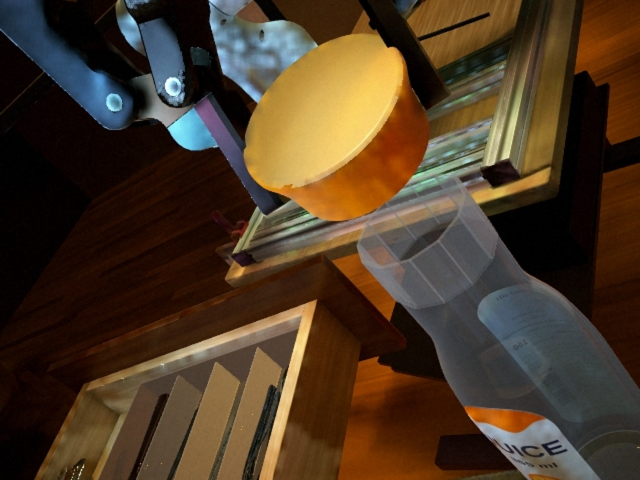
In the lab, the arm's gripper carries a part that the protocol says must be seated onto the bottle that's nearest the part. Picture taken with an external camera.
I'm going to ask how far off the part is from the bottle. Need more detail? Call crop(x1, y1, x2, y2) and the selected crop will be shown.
crop(240, 0, 570, 330)
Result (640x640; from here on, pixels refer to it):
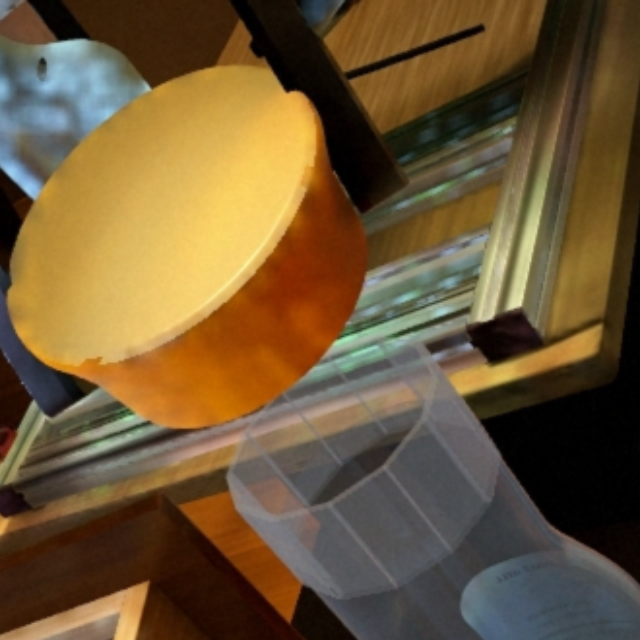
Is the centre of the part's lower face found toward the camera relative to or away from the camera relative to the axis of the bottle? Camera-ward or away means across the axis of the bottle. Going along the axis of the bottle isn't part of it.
Toward
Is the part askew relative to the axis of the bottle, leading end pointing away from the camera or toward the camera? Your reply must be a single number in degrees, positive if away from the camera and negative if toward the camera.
15.0
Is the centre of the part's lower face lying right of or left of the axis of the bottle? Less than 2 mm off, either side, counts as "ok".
ok
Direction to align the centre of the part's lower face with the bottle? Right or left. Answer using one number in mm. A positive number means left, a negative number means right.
0.3
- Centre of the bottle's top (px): (328, 423)
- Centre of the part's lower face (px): (233, 302)
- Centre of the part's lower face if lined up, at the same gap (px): (226, 296)
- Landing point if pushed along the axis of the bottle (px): (337, 431)
